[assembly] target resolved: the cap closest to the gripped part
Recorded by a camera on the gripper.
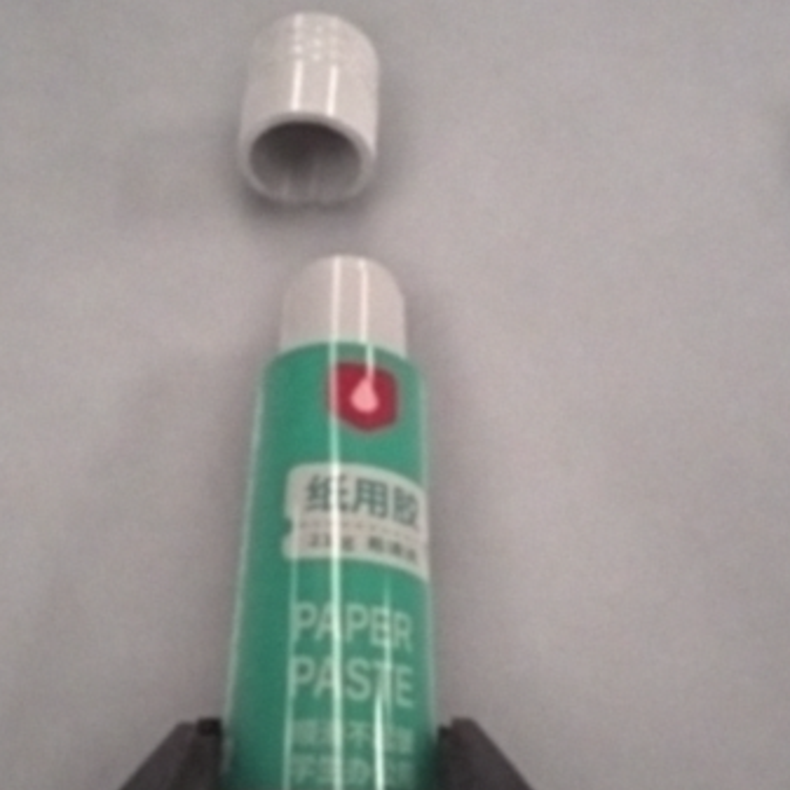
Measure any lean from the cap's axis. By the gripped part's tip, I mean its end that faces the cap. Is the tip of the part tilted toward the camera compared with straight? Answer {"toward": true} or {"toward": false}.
{"toward": false}
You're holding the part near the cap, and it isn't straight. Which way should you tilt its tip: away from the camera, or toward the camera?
toward
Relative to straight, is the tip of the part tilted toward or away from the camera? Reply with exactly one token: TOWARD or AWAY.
AWAY
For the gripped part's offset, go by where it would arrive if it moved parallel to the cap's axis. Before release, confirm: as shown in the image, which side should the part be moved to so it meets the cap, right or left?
Left
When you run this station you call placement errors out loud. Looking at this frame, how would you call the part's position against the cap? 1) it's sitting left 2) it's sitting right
2
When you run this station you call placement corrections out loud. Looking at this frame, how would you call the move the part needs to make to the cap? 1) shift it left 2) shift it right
1
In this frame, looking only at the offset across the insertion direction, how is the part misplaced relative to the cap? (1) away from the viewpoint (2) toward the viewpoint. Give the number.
2
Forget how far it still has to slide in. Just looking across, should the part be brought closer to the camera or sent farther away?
farther away
